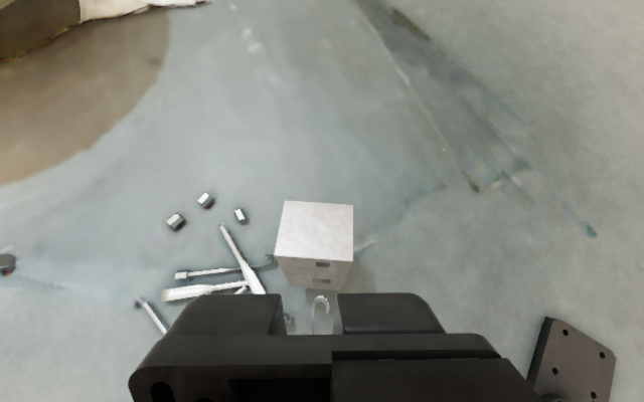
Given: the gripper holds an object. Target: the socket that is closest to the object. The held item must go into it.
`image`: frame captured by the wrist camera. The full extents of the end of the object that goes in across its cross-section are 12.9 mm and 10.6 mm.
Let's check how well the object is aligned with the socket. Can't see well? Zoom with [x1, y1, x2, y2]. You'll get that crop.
[280, 250, 390, 360]
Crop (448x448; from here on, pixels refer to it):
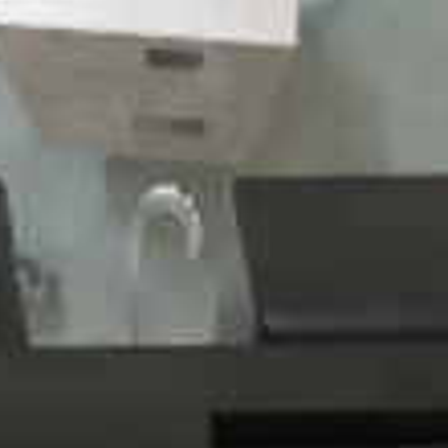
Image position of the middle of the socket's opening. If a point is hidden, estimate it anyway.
[170, 125]
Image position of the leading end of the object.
[165, 192]
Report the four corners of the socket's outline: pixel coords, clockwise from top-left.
[130, 114], [210, 120], [207, 136], [132, 130]
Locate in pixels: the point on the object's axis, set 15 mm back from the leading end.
[166, 284]
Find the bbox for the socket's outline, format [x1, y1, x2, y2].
[130, 114, 210, 136]
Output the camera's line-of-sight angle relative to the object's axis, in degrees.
71
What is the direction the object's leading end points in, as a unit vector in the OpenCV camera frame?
[-0.01, -0.73, 0.68]
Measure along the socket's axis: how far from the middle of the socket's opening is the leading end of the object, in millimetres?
12.7 mm
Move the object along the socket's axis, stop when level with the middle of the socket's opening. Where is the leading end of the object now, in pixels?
[170, 119]
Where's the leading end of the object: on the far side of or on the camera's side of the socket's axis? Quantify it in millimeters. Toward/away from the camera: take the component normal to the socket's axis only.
Can't tell exactly from this view: somewhere between 10.0 mm to the camera's side and 4.0 mm to the far side. A closer look or another angle would help.
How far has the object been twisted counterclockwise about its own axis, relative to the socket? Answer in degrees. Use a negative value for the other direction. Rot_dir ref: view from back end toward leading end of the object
-1
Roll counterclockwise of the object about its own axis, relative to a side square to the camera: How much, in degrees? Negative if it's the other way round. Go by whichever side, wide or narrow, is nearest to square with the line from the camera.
-2
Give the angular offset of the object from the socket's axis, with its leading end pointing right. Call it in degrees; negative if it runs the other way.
-5
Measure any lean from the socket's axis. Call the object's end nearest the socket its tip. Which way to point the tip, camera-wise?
Toward the camera.
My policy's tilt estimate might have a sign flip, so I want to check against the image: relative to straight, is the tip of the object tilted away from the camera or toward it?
The tip is tilted away from the camera.
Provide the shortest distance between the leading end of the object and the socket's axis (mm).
4.6
